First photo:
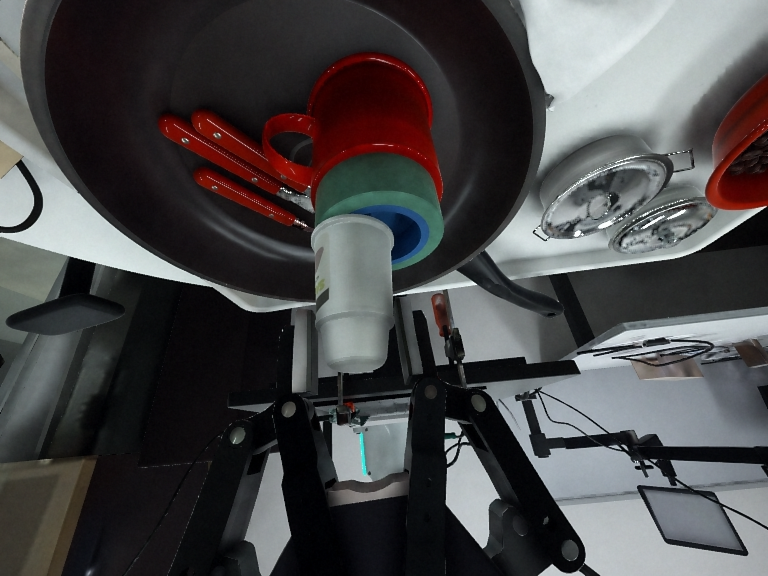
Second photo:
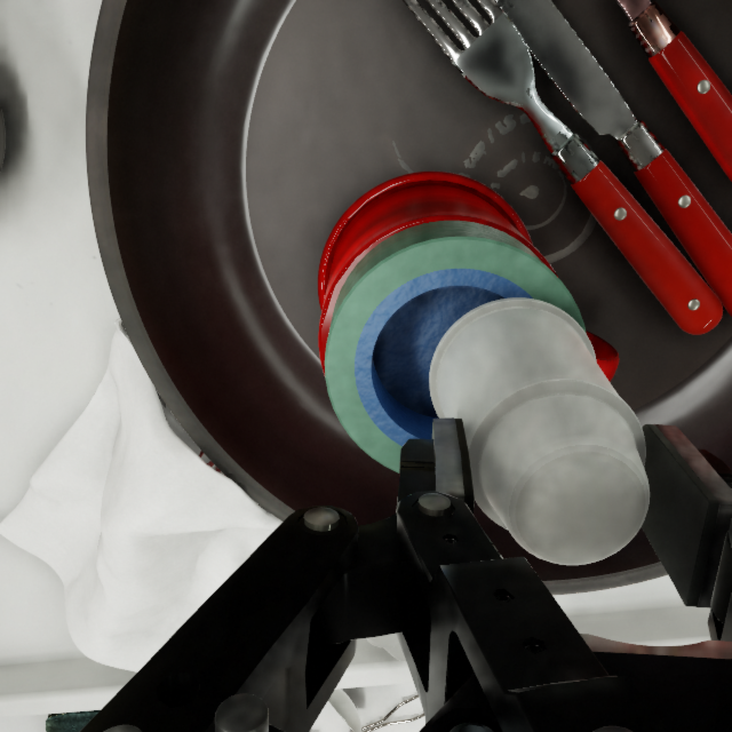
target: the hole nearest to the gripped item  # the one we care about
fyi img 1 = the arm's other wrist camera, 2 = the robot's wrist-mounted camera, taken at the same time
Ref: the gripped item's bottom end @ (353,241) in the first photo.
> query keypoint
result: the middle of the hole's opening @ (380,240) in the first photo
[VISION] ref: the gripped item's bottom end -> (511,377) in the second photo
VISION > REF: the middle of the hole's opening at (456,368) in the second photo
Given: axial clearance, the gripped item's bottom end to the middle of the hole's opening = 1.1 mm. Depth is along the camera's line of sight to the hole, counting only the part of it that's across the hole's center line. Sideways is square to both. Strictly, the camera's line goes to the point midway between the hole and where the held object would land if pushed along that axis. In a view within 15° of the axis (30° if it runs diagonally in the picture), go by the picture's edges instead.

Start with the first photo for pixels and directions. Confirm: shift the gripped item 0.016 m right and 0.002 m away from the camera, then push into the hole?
Yes. It's already straight, so go ahead.
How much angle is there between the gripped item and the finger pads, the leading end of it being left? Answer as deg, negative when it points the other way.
-3
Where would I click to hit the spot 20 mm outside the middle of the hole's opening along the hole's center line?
(383,269)
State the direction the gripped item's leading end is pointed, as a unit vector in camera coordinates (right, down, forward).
[-0.07, -0.89, 0.46]
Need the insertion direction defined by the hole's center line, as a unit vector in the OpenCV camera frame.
[-0.09, -0.88, 0.46]
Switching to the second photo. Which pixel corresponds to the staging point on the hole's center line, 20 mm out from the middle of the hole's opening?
(463,395)
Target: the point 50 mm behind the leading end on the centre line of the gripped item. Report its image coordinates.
(554,460)
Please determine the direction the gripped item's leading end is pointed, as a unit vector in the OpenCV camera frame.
[0.00, -0.35, 0.94]
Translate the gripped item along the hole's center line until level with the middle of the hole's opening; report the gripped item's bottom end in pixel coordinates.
(510,375)
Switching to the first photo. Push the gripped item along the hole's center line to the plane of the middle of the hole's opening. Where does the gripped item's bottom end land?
(353,239)
